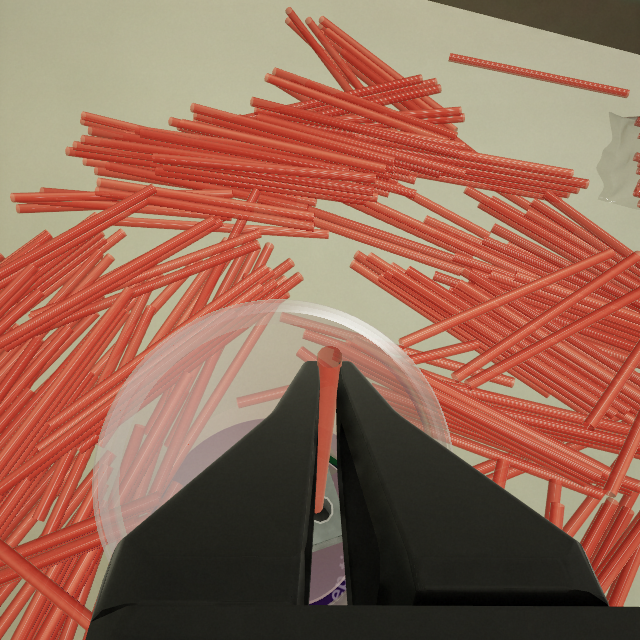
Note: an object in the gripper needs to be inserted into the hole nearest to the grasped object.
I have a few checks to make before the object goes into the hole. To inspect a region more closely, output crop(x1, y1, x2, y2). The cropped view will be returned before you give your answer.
crop(270, 450, 370, 550)
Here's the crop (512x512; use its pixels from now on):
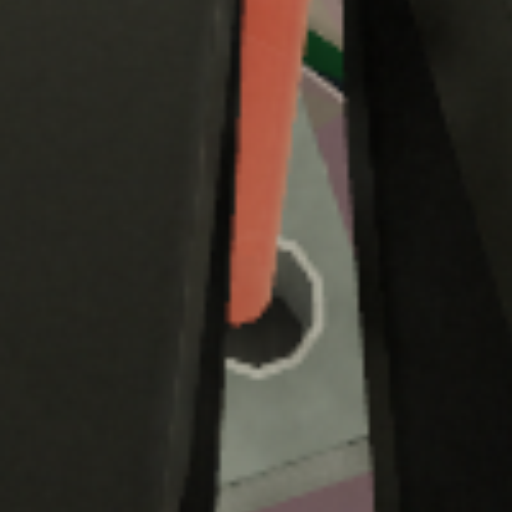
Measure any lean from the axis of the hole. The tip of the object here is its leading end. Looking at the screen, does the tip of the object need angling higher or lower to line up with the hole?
Higher
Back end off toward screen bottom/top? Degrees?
Toward screen top, 5°
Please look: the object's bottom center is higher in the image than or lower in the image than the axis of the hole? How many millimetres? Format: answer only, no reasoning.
0 mm
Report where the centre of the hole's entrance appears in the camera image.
(256, 303)
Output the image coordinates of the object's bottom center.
(236, 288)
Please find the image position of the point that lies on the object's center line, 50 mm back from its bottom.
(254, 86)
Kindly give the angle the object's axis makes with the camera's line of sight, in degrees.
14 degrees
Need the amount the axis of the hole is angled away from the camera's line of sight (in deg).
9 degrees
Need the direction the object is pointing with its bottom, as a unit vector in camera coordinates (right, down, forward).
[-0.03, 0.53, 0.85]
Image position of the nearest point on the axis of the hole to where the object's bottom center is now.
(258, 286)
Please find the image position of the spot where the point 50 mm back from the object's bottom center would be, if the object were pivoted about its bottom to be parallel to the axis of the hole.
(249, 149)
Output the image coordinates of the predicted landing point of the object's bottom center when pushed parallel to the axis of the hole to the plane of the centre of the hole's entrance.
(234, 305)
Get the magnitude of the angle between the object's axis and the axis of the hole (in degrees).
5 degrees
